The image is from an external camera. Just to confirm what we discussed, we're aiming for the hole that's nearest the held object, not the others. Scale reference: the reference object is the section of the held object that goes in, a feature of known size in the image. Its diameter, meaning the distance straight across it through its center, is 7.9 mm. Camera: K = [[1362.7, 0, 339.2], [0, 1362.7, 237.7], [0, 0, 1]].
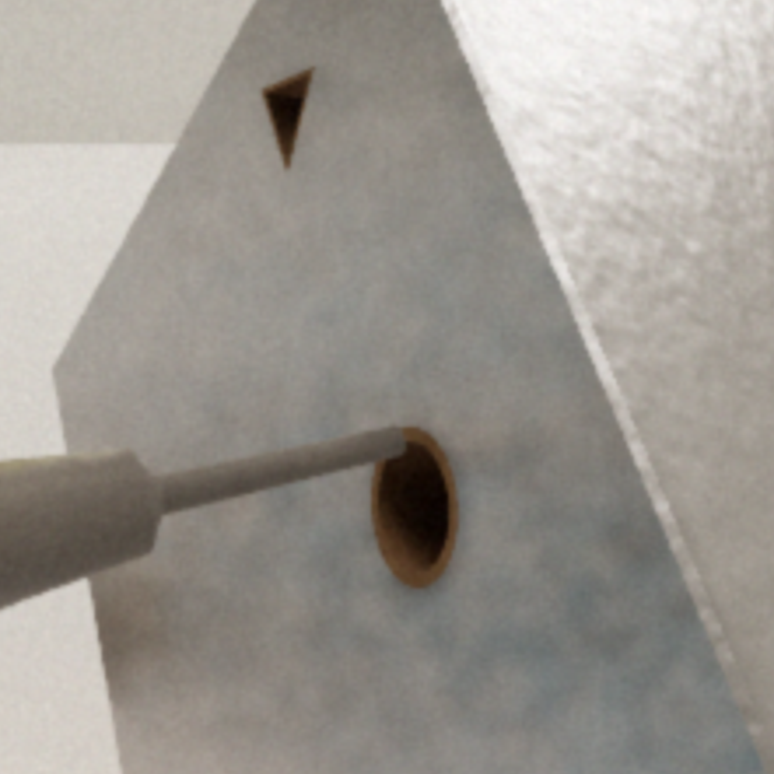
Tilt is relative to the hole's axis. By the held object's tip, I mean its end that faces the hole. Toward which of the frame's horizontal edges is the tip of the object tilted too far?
Toward the top edge
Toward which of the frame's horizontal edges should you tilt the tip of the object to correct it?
Toward the bottom edge
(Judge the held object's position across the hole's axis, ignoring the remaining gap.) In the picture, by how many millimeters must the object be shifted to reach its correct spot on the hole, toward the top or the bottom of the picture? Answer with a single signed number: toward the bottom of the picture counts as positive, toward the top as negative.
+4.3 mm
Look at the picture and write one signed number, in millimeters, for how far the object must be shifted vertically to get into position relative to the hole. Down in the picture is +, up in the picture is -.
+4.3 mm
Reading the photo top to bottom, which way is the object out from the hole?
Toward the top
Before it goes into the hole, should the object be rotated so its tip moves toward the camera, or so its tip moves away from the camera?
It should be rotated so its tip moves away from the camera.
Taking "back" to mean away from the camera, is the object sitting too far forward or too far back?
too far forward
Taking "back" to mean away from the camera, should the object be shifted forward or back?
back
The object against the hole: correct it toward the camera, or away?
away
